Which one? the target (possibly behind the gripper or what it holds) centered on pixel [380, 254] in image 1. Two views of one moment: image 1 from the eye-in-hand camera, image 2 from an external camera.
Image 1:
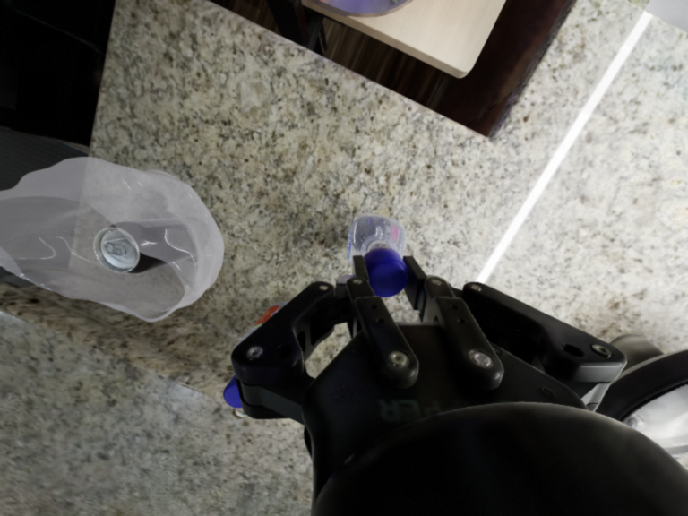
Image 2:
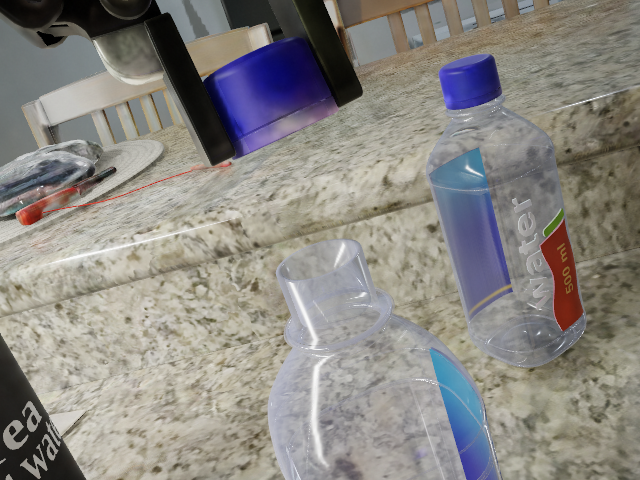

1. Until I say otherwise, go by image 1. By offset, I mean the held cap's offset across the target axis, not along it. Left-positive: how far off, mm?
3 mm
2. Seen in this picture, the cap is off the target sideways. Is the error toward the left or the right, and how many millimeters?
Toward the left, 3 mm
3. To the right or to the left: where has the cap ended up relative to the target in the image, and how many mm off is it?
To the left, 3 mm
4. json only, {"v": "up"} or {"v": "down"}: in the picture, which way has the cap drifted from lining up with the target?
{"v": "down"}
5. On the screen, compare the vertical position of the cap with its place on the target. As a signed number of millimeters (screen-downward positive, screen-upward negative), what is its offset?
+1 mm
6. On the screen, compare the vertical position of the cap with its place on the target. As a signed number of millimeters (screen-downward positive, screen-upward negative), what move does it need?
-1 mm
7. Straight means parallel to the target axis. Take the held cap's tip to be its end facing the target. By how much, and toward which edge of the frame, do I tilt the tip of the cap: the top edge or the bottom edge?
12° toward the bottom edge
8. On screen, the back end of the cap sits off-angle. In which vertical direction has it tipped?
Down
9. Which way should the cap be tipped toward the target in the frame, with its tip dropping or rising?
dropping
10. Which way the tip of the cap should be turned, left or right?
It should be turned to the right.
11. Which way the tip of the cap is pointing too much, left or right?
It points too much to the left.
